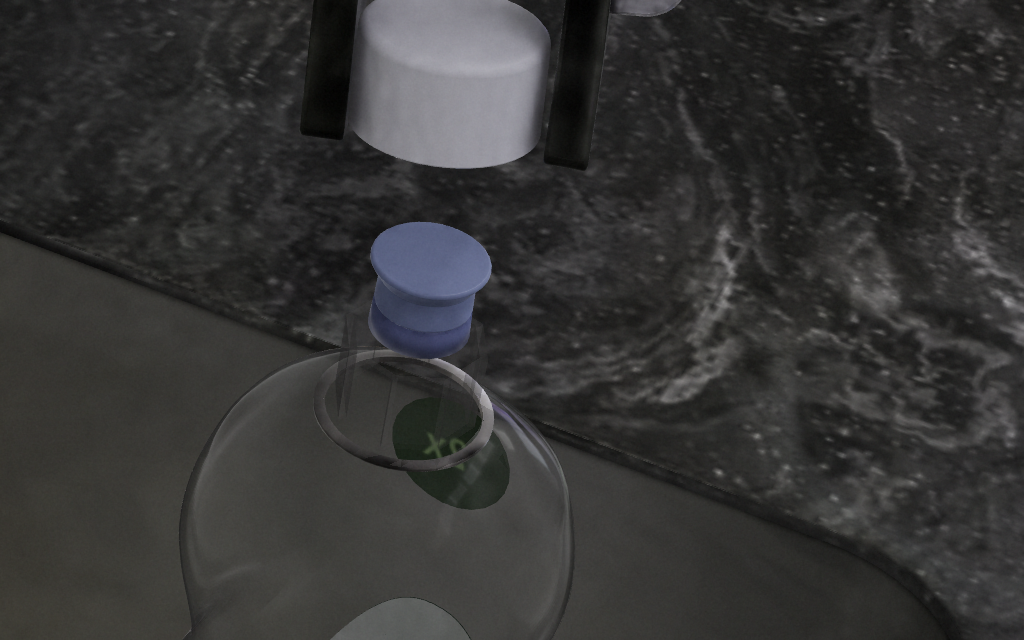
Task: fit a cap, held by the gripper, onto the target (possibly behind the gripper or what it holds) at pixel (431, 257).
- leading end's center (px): (443, 123)
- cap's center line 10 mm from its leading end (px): (450, 68)
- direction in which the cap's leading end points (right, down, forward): [-0.12, 0.86, 0.50]
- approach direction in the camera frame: [-0.16, 0.78, 0.61]
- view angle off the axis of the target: 53°
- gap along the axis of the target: 27.3 mm
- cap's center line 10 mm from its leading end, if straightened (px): (452, 72)
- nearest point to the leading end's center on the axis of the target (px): (455, 125)
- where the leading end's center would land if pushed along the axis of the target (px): (419, 255)
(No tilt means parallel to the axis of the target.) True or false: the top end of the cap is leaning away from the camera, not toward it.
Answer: True
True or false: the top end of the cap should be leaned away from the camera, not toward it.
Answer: False
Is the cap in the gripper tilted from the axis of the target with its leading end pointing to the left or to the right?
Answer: right
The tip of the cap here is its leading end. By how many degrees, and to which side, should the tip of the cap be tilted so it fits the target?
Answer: 3° to the left
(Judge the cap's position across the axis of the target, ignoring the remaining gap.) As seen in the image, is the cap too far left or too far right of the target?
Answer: Too far left
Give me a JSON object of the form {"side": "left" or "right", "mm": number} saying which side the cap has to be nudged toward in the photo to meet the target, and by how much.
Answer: {"side": "right", "mm": 2.0}
